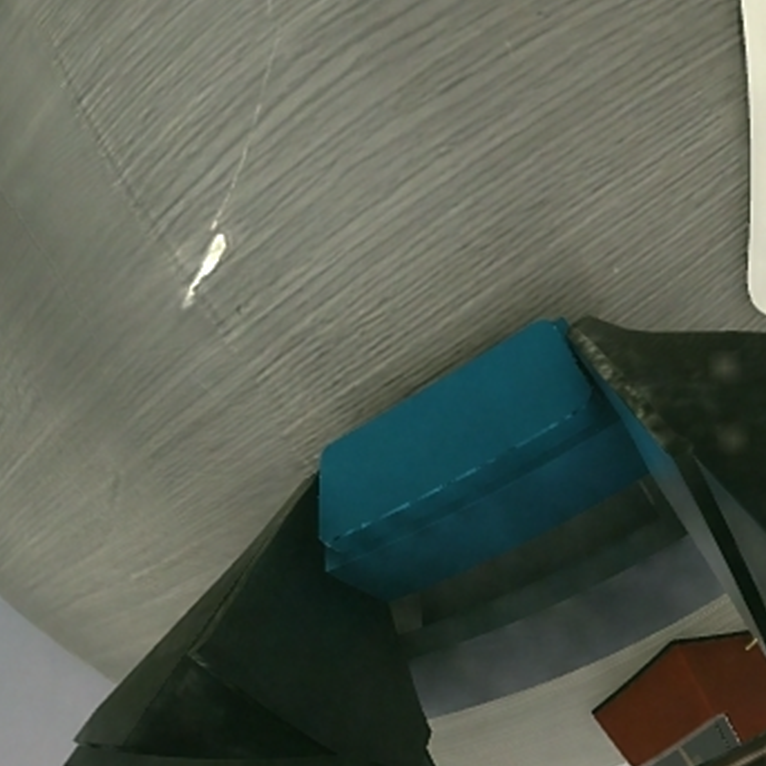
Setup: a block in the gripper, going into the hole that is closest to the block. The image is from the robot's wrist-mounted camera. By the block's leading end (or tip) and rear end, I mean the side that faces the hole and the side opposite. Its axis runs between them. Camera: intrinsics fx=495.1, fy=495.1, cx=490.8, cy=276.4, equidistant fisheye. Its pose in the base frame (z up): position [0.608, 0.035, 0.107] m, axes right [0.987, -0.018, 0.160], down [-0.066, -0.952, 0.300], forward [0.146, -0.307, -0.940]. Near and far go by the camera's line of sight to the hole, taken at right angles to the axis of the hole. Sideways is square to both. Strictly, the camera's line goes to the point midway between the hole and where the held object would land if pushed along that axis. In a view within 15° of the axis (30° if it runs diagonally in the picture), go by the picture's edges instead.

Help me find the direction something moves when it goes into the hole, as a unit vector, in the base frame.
[0.46, -0.89, 0.00]

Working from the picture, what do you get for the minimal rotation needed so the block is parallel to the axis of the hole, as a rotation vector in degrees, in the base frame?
[-9, -5, -3]

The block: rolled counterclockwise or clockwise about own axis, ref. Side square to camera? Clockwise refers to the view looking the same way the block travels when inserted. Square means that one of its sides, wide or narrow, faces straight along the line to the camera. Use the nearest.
clockwise

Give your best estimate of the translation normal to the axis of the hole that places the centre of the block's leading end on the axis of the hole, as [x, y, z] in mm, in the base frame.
[-4.0, -2.0, 1.2]

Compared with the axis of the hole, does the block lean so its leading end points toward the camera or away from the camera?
away

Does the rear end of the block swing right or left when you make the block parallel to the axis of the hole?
right

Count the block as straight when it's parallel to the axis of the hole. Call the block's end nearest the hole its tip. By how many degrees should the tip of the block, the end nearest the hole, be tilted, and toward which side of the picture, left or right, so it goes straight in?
6° to the left
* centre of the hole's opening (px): (505, 532)
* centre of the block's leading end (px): (495, 489)
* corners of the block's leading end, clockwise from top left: (375, 495), (595, 370), (658, 468), (386, 603)
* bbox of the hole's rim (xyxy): [388, 425, 663, 637]
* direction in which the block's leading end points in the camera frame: [0.48, 0.72, 0.50]
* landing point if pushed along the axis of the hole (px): (521, 521)
